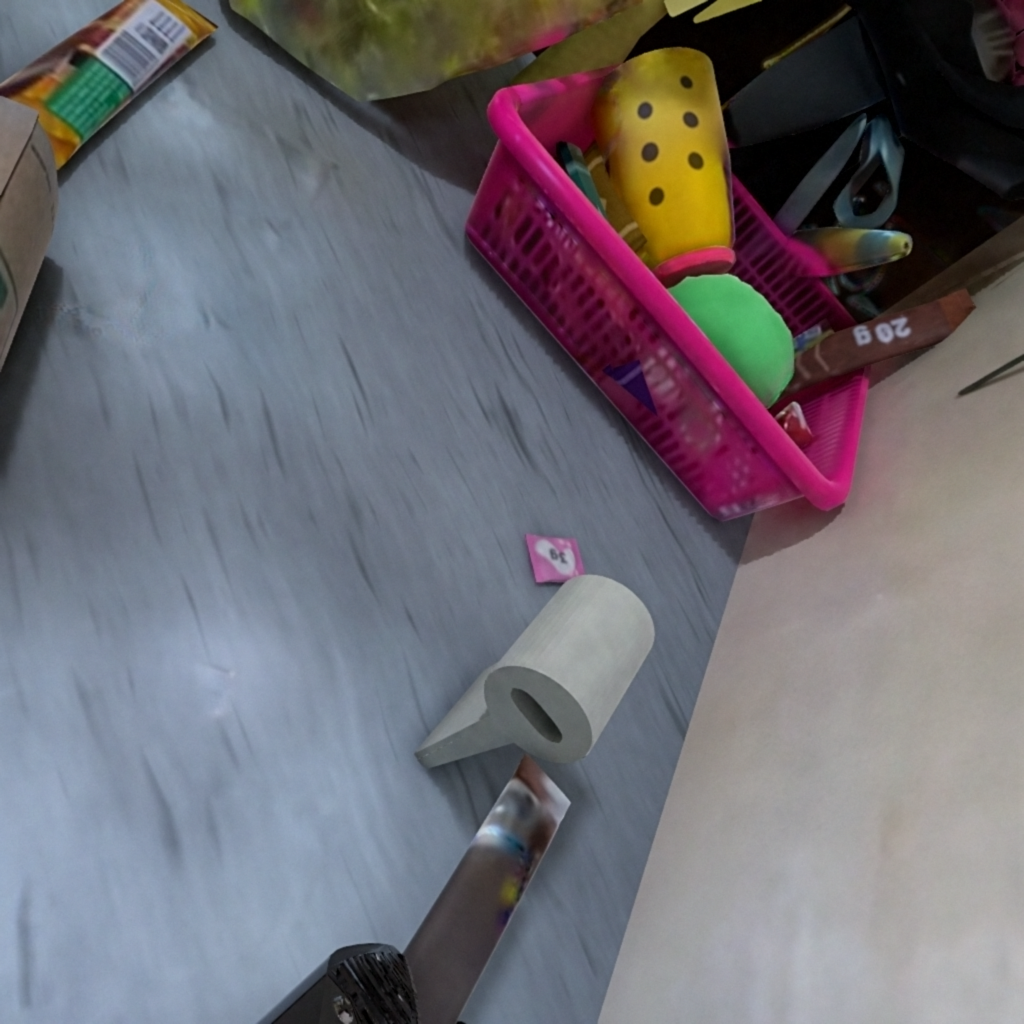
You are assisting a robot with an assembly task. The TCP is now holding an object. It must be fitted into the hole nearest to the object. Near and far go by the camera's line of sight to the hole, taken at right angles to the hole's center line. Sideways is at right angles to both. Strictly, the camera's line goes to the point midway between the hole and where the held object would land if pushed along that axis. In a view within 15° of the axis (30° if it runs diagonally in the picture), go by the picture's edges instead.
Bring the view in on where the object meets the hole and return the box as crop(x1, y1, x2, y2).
crop(350, 640, 730, 1020)
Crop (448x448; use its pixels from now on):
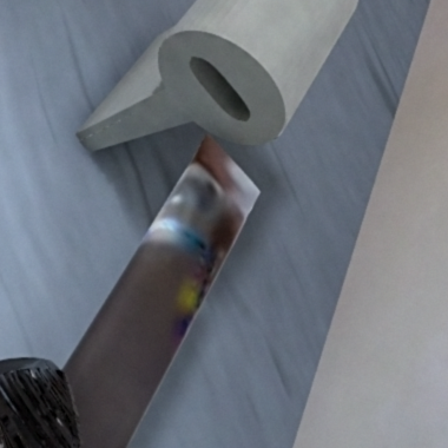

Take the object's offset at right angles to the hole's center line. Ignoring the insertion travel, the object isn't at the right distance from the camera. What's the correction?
Bring it closer to the camera.

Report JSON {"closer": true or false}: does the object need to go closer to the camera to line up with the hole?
{"closer": true}

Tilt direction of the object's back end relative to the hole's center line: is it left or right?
right

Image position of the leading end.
x=234, y=162

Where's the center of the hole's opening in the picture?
x=219, y=89

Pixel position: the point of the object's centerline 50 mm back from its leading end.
x=139, y=327

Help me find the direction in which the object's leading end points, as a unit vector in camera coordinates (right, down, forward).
[0.47, -0.48, 0.74]

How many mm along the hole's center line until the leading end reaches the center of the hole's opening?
3.2 mm

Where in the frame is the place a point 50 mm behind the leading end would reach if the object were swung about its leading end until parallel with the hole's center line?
x=133, y=323

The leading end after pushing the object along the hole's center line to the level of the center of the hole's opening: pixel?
x=239, y=153

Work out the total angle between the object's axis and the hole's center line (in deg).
2 degrees
